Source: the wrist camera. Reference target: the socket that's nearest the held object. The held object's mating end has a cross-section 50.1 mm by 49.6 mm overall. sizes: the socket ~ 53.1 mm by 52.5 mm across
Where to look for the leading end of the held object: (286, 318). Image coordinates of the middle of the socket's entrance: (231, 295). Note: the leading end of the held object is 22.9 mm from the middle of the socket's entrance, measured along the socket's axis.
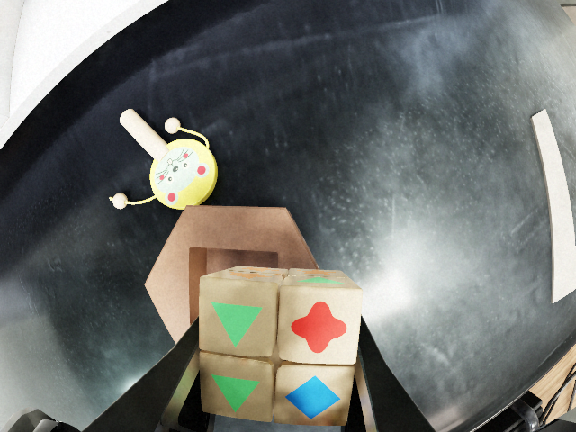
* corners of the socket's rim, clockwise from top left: (189, 246), (278, 251), (275, 342), (190, 332)
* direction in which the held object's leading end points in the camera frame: [0.06, 0.09, 0.99]
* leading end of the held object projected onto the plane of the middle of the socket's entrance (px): (289, 305)
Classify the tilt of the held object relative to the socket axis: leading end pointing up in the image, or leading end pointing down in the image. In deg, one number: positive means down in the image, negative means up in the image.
2.3
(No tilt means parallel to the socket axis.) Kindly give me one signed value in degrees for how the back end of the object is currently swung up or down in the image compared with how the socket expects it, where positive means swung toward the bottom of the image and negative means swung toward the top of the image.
-2.3°
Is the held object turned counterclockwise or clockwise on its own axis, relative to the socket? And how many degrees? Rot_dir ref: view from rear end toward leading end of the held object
clockwise, 0.8°
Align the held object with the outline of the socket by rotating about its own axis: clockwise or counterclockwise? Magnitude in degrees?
counterclockwise, 0.8°
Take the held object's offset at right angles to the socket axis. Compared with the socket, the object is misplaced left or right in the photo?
Right
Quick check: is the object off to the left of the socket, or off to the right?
It's off to the right.
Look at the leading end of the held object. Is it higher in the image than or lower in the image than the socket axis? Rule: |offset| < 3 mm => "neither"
lower
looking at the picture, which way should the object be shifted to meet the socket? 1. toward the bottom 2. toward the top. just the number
2
